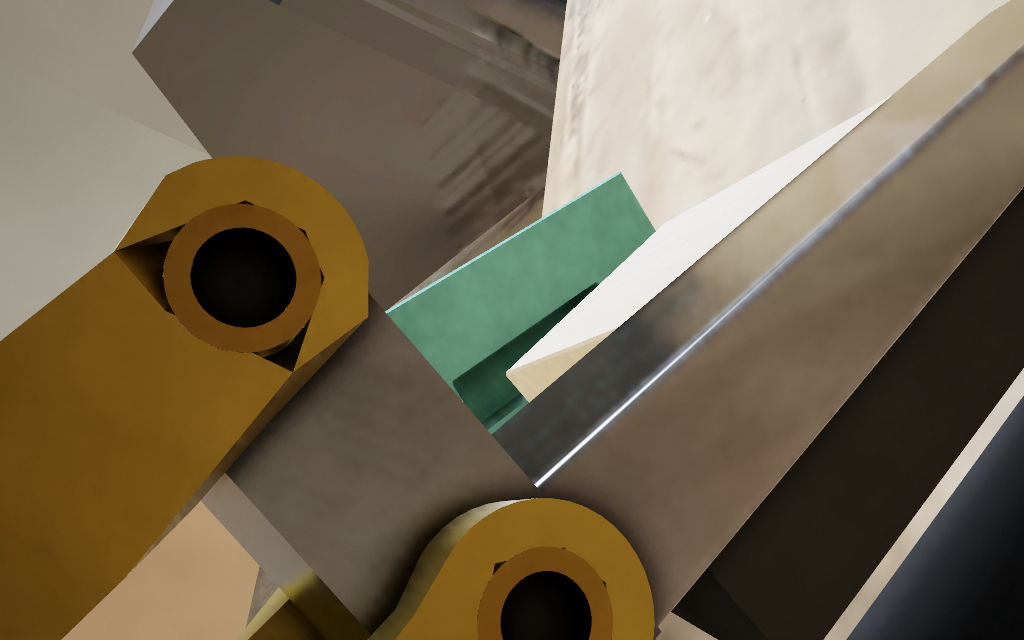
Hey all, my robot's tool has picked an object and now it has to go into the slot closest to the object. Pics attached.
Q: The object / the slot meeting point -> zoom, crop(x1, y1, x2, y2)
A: crop(350, 120, 810, 580)
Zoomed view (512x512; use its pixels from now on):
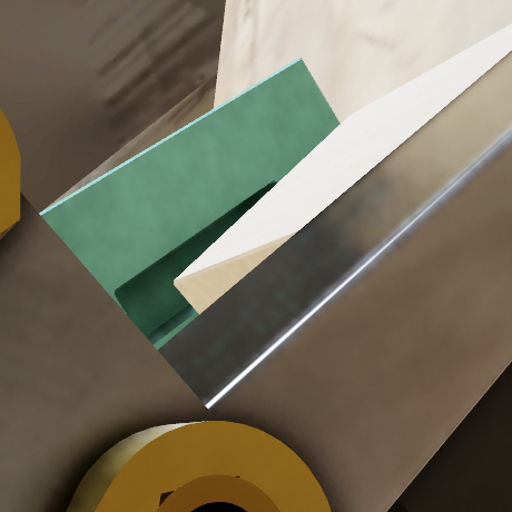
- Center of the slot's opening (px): (215, 258)

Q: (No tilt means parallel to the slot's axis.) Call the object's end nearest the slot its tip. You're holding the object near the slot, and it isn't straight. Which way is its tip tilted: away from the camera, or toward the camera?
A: away

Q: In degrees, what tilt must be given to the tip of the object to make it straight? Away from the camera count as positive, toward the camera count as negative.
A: -14°
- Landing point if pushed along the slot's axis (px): (199, 257)
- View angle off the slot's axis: 38 degrees
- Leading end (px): (286, 220)
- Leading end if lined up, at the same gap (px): (303, 221)
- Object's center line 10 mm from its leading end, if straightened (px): (316, 206)

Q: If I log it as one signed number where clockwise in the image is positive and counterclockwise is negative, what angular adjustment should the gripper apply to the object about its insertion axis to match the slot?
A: 9°
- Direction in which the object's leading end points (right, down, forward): [-0.34, 0.18, 0.92]

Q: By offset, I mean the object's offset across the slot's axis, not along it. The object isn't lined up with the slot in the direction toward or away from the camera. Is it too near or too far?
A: Too near

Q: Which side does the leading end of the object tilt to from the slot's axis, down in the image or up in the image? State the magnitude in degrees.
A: 0 degrees
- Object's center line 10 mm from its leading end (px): (307, 210)
